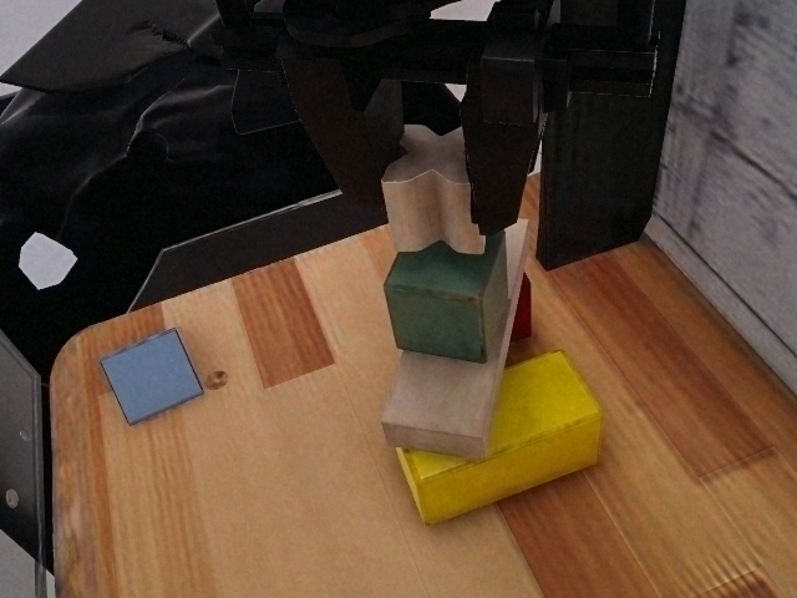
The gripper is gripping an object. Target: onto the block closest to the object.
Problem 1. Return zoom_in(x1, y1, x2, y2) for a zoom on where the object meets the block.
zoom_in(290, 140, 540, 390)
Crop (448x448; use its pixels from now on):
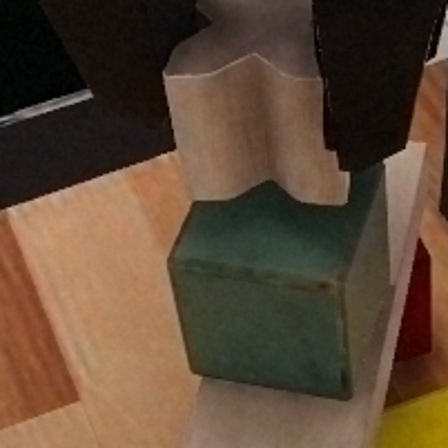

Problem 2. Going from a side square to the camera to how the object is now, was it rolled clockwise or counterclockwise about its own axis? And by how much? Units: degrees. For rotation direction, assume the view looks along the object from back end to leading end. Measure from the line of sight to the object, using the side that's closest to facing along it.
14° clockwise

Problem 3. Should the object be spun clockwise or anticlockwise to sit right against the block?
clockwise

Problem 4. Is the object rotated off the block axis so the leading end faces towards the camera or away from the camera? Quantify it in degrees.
0°

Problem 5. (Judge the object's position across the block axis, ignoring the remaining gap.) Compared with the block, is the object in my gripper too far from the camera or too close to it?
It's too far from the camera.

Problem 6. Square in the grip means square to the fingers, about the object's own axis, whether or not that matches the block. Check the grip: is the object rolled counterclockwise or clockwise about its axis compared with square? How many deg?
7° counterclockwise

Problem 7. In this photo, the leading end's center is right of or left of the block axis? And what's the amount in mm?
1.2 mm right

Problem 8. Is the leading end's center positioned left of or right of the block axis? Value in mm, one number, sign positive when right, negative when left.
1.2
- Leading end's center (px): (278, 149)
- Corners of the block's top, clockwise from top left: (219, 134), (387, 155), (342, 289), (161, 261)
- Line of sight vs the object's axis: 48°
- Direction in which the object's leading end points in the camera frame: [0.13, 0.67, 0.73]
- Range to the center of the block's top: 22.0 cm
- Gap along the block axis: 9.8 mm
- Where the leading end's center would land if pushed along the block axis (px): (283, 194)
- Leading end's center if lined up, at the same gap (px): (271, 162)
